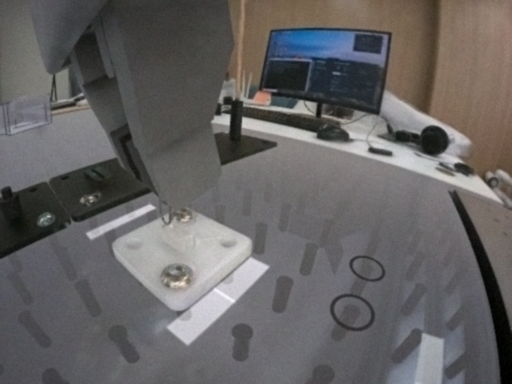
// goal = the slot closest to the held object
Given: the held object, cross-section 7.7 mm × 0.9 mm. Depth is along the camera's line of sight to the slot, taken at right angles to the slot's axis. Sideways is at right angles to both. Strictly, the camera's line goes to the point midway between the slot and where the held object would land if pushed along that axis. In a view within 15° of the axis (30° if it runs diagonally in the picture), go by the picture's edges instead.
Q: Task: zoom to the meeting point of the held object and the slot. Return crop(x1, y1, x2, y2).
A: crop(120, 170, 220, 270)
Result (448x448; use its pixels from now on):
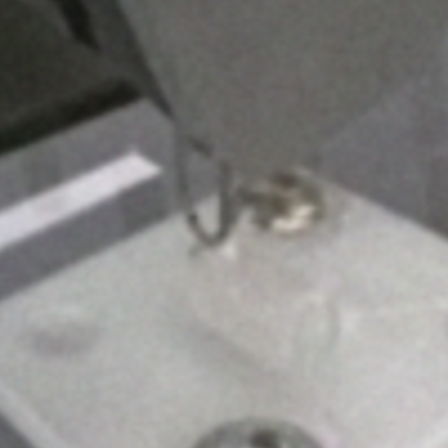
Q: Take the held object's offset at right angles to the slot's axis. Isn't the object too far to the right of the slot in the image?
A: No
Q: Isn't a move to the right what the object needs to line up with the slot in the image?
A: Yes
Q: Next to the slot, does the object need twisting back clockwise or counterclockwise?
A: counterclockwise
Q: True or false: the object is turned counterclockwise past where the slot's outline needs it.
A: False
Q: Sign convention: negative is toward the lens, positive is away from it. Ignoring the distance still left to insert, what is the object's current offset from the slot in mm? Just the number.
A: -1.2
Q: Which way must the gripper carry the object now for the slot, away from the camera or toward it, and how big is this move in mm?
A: Away from the camera, 1.2 mm.
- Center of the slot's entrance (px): (262, 263)
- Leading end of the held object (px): (204, 244)
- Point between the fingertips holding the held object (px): (218, 43)
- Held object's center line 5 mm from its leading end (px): (202, 185)
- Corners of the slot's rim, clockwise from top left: (213, 246), (234, 235), (315, 282), (293, 295)
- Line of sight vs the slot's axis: 56 degrees
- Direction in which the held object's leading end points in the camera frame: [-0.14, 0.92, 0.36]
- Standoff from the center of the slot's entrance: 3.1 mm
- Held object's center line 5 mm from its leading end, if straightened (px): (198, 187)
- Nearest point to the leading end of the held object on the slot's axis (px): (259, 231)
